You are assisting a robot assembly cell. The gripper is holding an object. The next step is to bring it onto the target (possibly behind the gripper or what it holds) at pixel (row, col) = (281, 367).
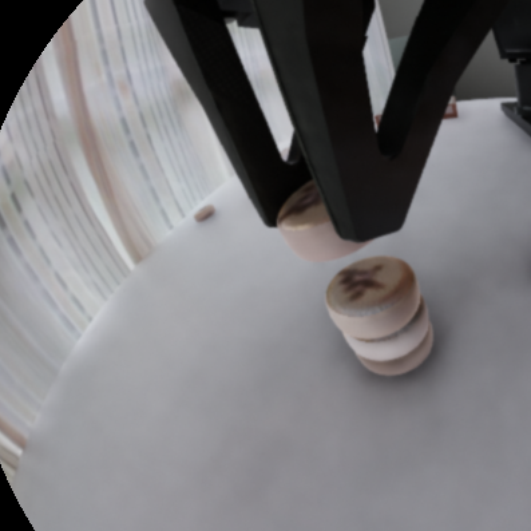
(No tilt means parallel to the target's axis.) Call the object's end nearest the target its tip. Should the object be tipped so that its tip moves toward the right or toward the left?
Its tip should move toward the left.
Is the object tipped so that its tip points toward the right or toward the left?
Its tip points toward the right.
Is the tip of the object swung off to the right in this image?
Yes.
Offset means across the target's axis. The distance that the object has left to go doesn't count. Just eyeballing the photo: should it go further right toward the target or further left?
It should go further right.
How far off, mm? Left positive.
1 mm
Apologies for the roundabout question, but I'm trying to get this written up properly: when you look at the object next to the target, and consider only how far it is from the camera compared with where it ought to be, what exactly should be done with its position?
Move it farther from the camera
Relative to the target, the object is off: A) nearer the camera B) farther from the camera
A
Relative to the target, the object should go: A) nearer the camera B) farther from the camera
B
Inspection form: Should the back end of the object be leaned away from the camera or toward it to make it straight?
The back end should be leaned 4° away from the camera.
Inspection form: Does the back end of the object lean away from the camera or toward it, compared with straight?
The back end leans 4° toward the camera.
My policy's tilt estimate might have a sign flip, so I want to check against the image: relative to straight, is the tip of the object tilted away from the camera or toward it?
The tip is tilted away from the camera.
